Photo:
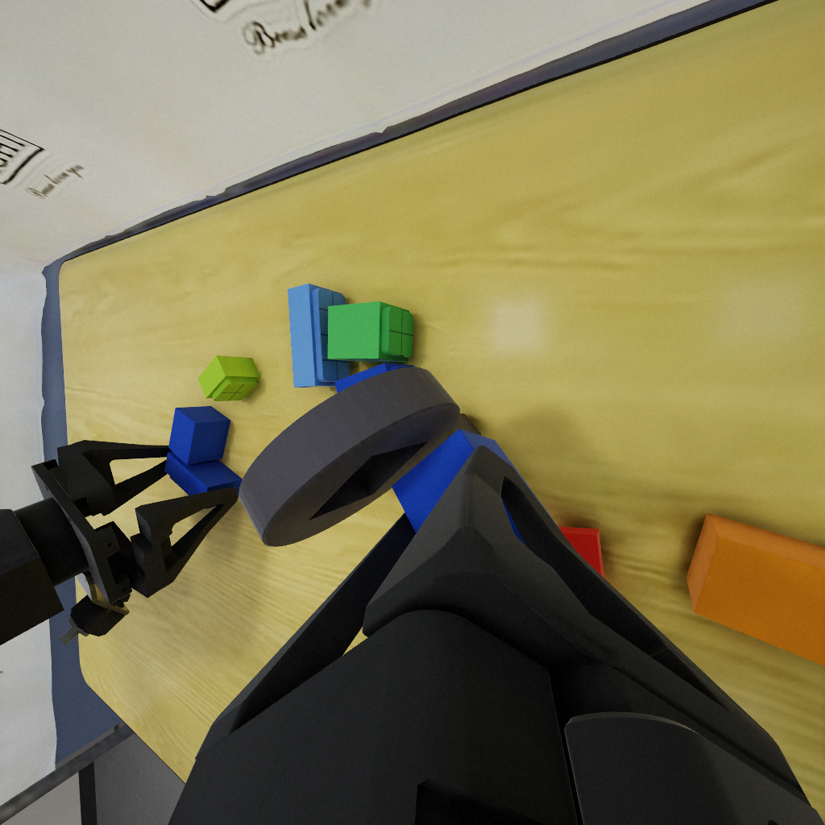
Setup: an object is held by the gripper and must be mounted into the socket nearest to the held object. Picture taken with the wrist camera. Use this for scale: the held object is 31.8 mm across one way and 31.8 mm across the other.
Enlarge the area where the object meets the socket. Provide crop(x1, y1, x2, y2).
crop(230, 230, 580, 580)
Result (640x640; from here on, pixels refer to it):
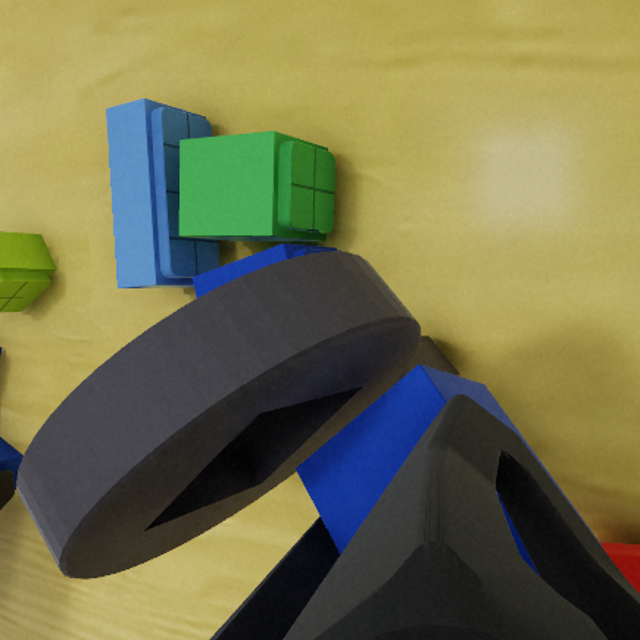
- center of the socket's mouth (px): (259, 454)
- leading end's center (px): (394, 423)
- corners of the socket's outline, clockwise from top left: (256, 414), (363, 386), (261, 483), (143, 531)
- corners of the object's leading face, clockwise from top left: (294, 468), (419, 363), (484, 383), (376, 470)
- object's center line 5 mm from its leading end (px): (408, 444)
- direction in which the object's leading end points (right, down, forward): [-0.47, -0.75, 0.46]
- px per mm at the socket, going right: 5.1
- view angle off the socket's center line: 77.1 degrees
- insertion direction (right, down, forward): [-0.58, -0.76, 0.30]
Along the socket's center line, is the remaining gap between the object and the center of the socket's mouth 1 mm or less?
no
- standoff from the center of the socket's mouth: 0.0111 m
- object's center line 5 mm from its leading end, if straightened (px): (410, 444)
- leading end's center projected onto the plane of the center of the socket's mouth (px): (361, 380)
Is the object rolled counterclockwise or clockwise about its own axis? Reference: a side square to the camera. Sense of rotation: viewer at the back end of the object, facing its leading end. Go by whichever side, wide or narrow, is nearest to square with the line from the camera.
counterclockwise
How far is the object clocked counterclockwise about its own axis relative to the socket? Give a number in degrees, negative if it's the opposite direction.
-7.4
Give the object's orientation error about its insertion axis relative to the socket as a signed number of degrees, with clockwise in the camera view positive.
7.4°
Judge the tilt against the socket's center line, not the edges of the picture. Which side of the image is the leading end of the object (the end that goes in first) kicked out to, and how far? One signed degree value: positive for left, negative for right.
-5.8°
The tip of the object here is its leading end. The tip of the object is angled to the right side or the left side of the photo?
It is angled to the right side.
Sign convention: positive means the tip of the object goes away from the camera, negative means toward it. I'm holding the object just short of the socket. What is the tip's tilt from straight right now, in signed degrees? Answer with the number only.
9.9
